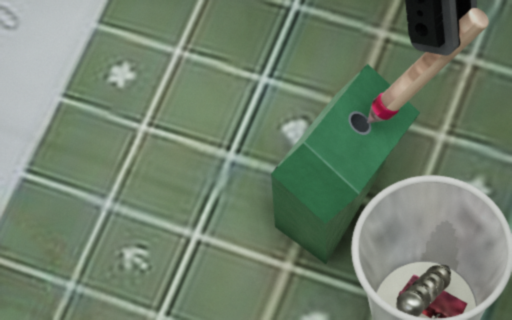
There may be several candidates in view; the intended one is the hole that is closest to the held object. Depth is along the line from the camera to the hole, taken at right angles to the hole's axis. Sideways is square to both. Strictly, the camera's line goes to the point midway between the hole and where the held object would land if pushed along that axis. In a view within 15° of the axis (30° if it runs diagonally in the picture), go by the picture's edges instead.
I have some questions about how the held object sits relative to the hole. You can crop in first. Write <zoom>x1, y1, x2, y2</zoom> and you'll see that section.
<zoom>320, 70, 420, 170</zoom>
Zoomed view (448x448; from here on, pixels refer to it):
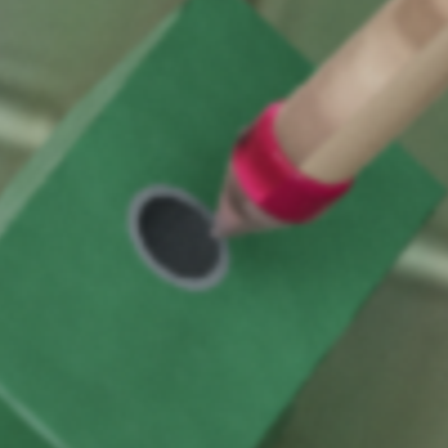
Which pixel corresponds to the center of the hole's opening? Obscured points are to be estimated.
(178, 237)
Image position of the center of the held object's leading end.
(215, 235)
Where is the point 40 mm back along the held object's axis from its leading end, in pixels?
(423, 39)
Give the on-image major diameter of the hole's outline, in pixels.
97 px
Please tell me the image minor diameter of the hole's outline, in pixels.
66 px
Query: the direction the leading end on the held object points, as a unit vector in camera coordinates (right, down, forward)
[-0.49, 0.49, 0.73]
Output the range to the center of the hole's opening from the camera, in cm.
85.2 cm
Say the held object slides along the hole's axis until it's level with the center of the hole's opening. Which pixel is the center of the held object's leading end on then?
(179, 268)
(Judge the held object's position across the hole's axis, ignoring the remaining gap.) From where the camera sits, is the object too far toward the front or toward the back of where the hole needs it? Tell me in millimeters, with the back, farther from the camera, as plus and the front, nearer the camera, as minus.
-3 mm
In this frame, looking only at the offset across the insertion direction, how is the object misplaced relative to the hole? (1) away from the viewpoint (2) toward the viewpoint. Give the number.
2
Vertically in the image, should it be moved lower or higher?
Higher
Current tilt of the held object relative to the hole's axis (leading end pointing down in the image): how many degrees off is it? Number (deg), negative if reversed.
0
